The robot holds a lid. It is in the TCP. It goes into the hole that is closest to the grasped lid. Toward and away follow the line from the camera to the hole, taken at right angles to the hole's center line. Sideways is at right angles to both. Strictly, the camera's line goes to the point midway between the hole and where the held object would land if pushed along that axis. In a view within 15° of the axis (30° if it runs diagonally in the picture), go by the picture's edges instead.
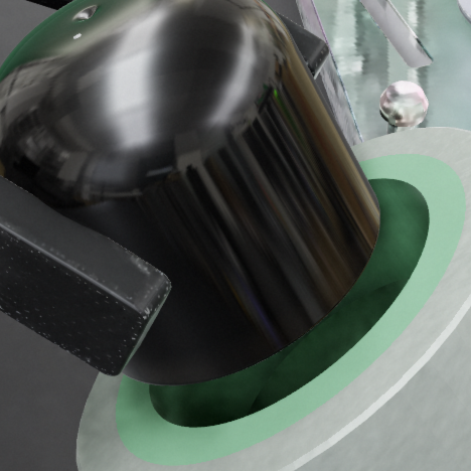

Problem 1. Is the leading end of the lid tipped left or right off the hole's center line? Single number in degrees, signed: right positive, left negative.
-6.2
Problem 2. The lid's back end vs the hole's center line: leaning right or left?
Right
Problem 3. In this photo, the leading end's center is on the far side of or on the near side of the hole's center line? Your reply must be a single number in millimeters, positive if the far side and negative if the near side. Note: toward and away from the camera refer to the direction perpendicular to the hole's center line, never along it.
+7
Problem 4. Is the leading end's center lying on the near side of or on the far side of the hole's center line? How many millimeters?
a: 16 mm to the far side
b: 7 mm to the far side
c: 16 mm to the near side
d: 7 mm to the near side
b
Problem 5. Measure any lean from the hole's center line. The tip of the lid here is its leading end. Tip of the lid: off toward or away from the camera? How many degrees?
Away, 10.5°
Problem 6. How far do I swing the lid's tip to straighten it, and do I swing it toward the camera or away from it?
10.5°, toward the camera
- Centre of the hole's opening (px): (286, 290)
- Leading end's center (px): (239, 263)
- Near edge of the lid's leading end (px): (296, 342)
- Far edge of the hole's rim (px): (245, 241)
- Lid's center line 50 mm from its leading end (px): (97, 30)
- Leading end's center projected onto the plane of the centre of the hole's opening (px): (261, 289)
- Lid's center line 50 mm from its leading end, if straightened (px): (57, 39)
